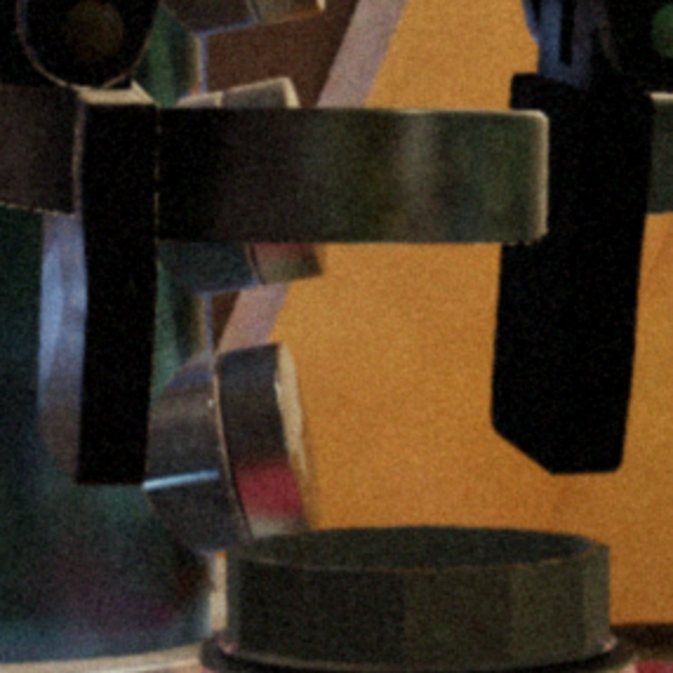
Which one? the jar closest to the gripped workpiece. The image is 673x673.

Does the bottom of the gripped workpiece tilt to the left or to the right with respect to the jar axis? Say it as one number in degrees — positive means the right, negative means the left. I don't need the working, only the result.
-1
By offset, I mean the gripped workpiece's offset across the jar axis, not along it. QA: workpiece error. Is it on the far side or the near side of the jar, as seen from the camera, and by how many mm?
Far side, 6 mm
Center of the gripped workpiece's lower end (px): (326, 240)
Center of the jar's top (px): (415, 546)
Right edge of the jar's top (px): (607, 544)
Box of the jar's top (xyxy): [227, 525, 605, 571]
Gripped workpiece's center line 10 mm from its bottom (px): (327, 138)
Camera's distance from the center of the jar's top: 28.7 cm
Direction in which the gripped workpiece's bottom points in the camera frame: [0.00, 0.99, 0.10]
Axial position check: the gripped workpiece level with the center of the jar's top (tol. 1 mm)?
No
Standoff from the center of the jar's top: 30 mm
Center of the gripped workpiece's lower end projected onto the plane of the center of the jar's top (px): (330, 540)
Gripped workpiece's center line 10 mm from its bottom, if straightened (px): (324, 138)
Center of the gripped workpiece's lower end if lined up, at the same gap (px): (412, 239)
